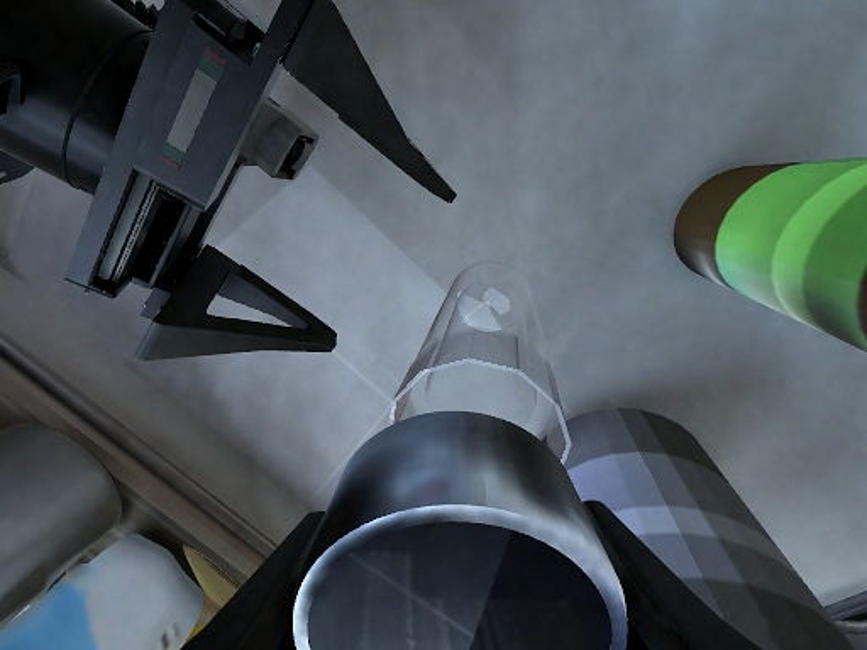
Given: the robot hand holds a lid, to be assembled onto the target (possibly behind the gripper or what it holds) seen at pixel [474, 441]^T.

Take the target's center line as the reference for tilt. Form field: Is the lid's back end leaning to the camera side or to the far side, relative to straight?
The back end leans 6° to the camera side.
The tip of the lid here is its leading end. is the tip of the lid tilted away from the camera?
yes
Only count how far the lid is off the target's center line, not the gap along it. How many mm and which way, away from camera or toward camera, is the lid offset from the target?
7.2 mm away from the camera.
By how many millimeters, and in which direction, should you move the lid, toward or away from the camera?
7.2 mm toward the camera
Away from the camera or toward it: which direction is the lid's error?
Away from the camera.
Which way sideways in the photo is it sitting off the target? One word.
left
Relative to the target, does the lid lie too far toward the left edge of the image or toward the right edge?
It lies too far toward the left edge.
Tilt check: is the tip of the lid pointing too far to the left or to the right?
left
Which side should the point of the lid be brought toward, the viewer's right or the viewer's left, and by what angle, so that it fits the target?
The viewer's right, 8°
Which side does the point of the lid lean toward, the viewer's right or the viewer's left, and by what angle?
The viewer's left, 8°
